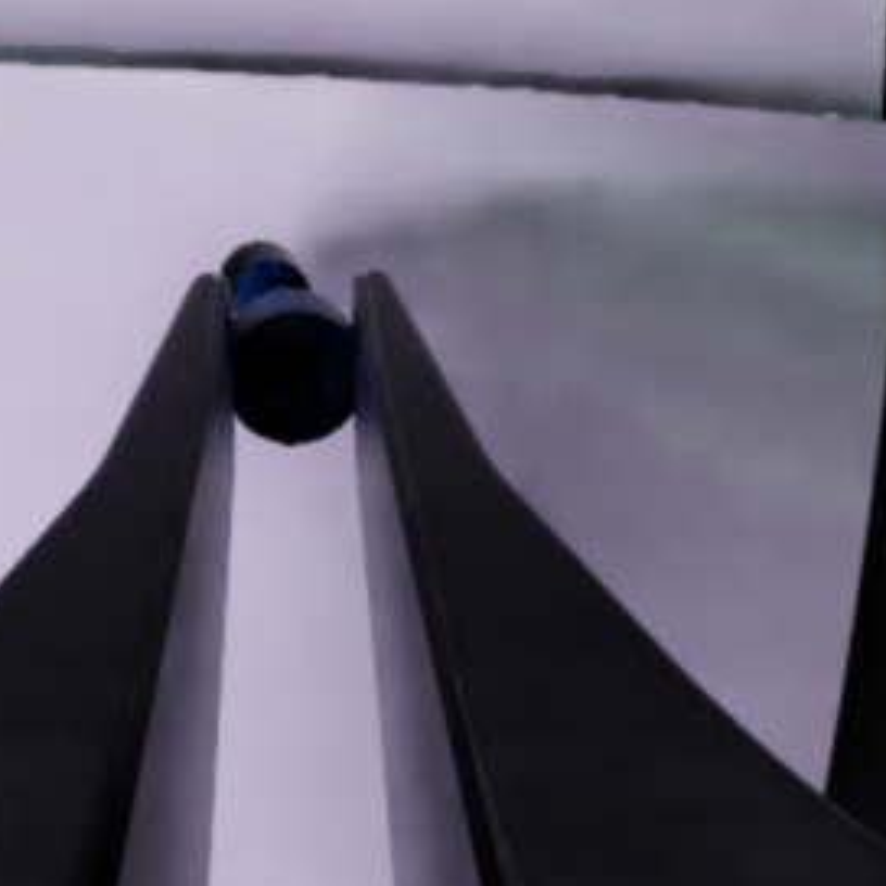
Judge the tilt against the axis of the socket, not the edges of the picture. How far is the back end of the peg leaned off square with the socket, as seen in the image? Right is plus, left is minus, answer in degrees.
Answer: 2°

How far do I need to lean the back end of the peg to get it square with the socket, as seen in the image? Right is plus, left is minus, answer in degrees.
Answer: -2°

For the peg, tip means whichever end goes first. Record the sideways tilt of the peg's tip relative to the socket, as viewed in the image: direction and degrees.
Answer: Left, 2°

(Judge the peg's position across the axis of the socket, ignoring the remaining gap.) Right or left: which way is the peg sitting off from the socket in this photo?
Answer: right

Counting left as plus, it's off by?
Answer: -1 mm

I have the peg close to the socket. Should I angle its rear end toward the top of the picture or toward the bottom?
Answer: Top

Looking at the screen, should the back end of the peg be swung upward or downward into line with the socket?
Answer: upward
